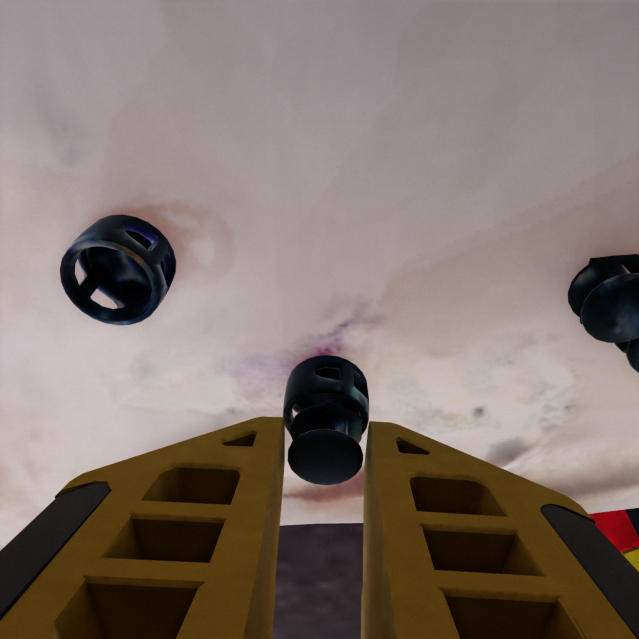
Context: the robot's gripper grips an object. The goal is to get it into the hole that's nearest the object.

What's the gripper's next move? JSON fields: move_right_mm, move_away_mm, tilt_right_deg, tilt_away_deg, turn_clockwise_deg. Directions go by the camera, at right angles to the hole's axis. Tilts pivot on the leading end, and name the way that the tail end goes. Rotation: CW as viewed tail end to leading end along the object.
{"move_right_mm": -0.2, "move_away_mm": 0.0, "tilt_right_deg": 0, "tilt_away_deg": -1, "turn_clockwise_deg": 0}
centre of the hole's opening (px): (325, 421)
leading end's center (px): (326, 429)
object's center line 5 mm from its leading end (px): (325, 450)
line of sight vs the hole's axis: 44.7°
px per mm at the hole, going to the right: 5.3
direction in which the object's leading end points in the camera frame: [0.04, -0.57, 0.82]
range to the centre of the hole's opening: 10.0 cm
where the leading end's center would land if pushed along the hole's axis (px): (326, 421)
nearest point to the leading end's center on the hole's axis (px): (325, 429)
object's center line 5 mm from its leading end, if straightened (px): (325, 449)
